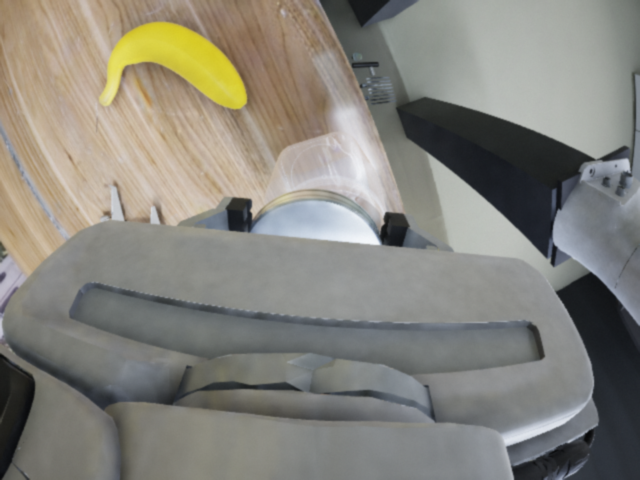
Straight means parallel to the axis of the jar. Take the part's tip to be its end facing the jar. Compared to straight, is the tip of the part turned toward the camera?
No
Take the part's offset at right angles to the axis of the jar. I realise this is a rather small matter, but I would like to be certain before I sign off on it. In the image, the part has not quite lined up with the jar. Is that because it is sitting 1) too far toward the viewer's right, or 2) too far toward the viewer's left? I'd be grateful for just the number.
2
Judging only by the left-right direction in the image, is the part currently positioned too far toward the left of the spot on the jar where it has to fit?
Yes
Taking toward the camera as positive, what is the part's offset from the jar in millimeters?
1 mm
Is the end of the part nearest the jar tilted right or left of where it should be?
right
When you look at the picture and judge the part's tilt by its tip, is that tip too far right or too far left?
The tip is too far right.
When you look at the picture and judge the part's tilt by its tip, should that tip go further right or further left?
The tip should go further left.
